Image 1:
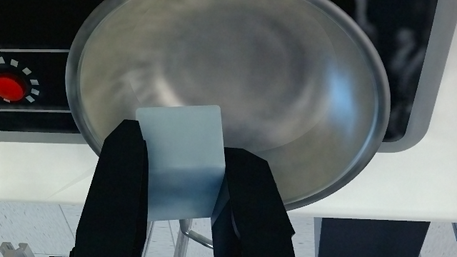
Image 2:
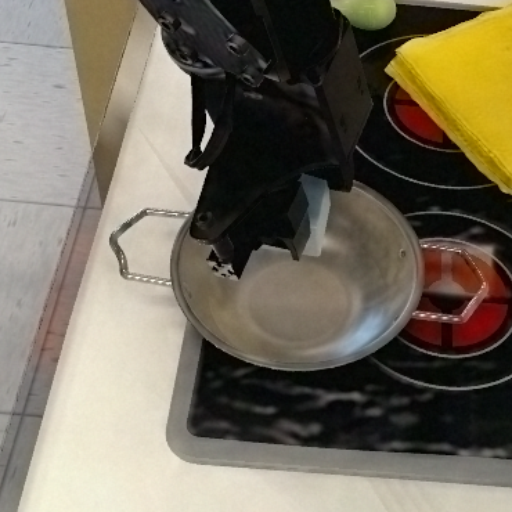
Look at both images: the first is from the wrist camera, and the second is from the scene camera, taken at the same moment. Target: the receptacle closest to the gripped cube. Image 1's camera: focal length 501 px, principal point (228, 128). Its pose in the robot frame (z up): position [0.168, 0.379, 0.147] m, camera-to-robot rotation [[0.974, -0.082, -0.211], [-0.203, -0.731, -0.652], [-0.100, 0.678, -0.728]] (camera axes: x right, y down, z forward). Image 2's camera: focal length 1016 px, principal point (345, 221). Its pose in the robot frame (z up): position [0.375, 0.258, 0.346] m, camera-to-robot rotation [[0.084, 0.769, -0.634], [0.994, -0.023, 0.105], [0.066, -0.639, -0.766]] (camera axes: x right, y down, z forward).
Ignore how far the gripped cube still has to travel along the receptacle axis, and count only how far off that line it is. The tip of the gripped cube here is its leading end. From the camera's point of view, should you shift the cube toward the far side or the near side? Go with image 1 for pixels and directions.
The near side

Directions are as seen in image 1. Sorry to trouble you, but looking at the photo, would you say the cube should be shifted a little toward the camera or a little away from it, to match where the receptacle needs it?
toward

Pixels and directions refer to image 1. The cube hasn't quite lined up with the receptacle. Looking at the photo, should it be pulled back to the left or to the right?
It should be pulled back to the right.

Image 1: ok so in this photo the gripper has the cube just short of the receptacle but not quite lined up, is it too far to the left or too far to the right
too far to the left
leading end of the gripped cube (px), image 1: (179, 134)
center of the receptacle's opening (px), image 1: (223, 117)
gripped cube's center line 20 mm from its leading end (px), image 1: (181, 185)
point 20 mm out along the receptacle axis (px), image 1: (215, 165)
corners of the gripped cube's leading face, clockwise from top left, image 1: (135, 106), (220, 103), (217, 159), (142, 162)
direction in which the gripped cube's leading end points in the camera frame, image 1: [-0.09, -0.72, 0.69]
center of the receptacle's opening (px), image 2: (298, 260)
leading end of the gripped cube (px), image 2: (293, 226)
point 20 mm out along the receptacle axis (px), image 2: (299, 228)
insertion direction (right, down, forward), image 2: [-0.07, 0.64, 0.77]
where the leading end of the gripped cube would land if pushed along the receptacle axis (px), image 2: (293, 233)
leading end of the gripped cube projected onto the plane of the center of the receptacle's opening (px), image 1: (182, 124)

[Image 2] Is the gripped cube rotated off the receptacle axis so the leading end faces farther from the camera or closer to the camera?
farther
